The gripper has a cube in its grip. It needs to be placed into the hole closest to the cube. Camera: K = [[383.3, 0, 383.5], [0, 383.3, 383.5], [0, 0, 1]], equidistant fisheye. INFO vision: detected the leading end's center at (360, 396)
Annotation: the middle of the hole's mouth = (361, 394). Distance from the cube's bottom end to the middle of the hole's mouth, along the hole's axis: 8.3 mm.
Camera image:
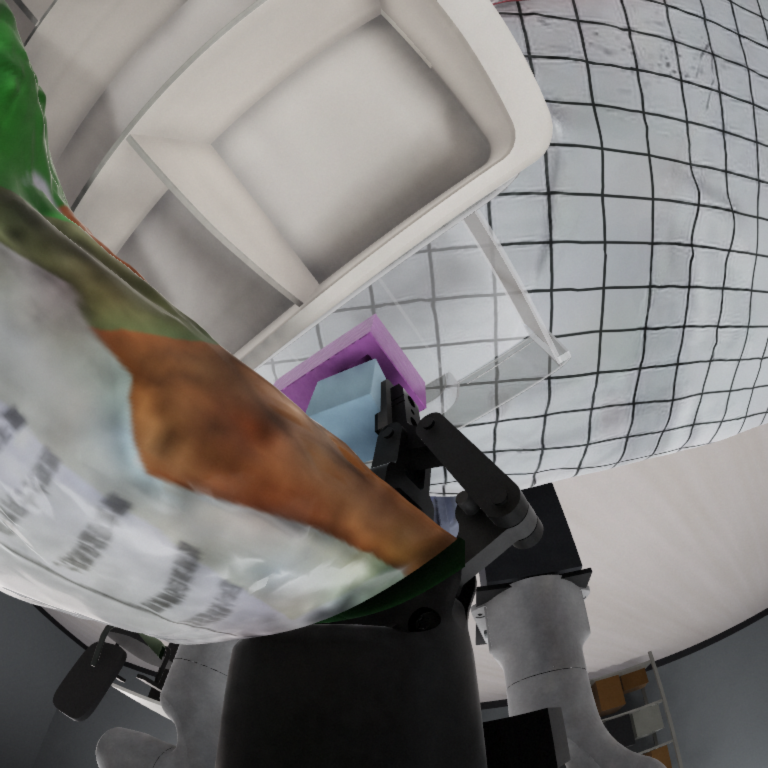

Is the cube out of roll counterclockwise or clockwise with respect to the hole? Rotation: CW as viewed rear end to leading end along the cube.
Clockwise

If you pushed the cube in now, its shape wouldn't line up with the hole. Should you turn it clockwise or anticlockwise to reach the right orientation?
Turn it anticlockwise.

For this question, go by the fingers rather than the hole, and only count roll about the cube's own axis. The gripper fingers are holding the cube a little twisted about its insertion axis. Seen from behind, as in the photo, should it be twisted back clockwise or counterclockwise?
Counterclockwise

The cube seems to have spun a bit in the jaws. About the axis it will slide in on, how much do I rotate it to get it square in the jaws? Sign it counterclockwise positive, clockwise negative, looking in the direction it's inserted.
9°

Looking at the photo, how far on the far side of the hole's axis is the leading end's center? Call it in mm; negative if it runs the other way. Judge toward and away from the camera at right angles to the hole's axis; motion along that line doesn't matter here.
-4.1

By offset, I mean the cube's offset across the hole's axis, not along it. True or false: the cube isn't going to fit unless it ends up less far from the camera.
False
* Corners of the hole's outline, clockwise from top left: (316, 386), (368, 353), (405, 403), (354, 431)
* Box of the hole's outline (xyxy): [316, 353, 405, 431]
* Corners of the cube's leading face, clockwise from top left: (317, 381), (375, 357), (402, 410), (347, 429)
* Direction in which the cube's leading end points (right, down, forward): [0.05, -0.50, 0.87]
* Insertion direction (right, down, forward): [0.07, -0.47, 0.88]
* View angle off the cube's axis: 32°
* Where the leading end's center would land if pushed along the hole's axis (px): (362, 388)
